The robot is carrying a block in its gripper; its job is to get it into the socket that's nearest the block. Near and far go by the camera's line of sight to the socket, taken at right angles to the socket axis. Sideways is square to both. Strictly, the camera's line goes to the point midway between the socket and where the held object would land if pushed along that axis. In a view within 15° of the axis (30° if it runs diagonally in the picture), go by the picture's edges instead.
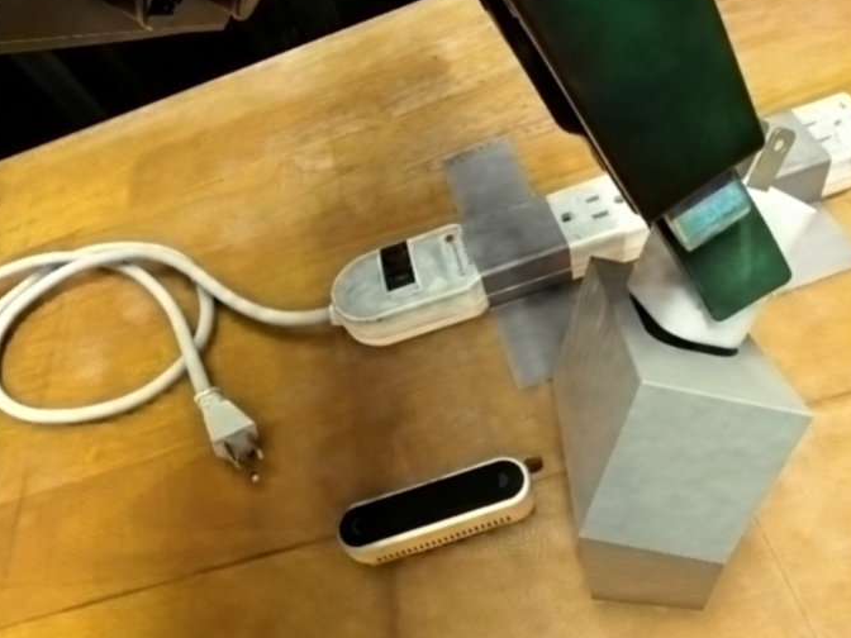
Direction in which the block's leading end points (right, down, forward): [-0.24, 0.83, 0.51]
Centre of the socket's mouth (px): [680, 320]
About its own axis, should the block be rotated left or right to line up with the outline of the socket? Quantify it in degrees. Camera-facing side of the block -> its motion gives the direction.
Left, 10°
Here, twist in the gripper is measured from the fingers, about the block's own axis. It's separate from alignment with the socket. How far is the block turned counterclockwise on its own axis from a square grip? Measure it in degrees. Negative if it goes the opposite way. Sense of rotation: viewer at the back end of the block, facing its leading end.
11
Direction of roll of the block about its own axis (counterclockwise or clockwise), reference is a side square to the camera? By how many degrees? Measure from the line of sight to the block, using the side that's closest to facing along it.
Counterclockwise, 34°
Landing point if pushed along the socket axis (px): [678, 317]
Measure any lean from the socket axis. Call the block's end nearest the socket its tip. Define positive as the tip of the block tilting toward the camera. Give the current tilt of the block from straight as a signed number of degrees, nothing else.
2
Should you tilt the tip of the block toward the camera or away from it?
away
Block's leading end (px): [679, 313]
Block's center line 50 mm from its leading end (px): [759, 152]
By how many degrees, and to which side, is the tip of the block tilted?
3° to the left
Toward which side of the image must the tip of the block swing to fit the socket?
Right
